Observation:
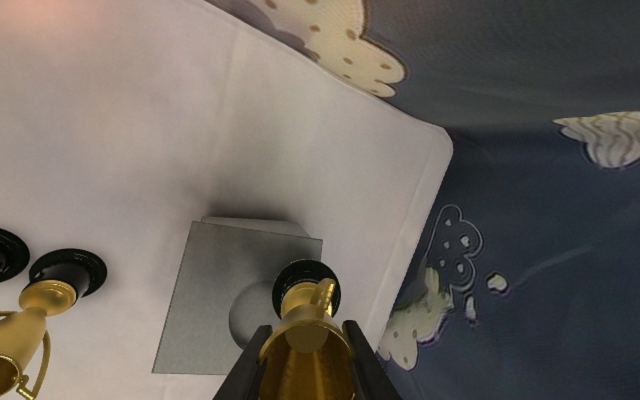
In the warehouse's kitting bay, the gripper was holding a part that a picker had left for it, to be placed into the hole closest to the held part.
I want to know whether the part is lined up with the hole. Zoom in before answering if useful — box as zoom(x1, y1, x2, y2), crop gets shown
zoom(180, 140, 440, 400)
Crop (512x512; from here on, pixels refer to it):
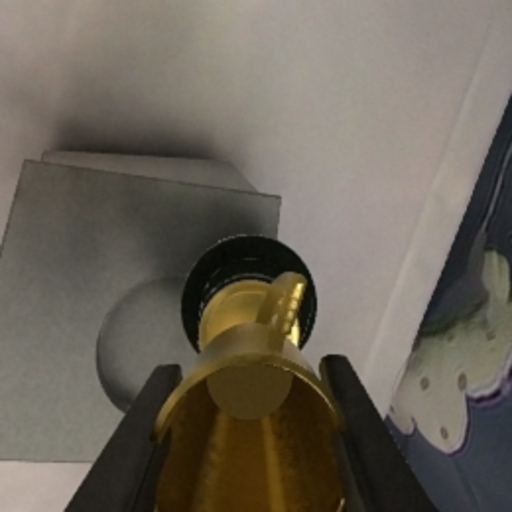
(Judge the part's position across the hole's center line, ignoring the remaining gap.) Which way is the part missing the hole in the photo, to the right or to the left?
It's missing it to the right.
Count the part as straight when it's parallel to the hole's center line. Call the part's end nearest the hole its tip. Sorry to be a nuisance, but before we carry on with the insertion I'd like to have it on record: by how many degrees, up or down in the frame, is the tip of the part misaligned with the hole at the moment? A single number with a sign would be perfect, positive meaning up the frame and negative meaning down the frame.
+6°
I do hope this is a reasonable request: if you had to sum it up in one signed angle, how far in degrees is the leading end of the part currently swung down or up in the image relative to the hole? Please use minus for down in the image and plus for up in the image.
+6°
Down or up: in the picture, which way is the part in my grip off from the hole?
up
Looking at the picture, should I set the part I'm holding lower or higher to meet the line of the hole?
lower
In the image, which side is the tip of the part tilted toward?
Right
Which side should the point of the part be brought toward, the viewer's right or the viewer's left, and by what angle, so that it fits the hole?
The viewer's left, 10°
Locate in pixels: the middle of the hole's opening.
(168, 345)
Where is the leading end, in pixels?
(249, 303)
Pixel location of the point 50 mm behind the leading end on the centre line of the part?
(249, 355)
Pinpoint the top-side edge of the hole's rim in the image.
(172, 273)
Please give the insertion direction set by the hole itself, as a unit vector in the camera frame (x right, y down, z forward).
[-0.23, 0.24, 0.94]
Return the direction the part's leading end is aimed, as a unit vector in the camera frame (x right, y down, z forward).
[-0.06, 0.14, 0.99]
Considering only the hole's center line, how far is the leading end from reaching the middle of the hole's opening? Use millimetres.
Can't tell exactly from nearly end-on: probably 13 to 34 mm. A look from the side would help.
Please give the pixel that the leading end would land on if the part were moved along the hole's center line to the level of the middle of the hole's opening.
(239, 295)
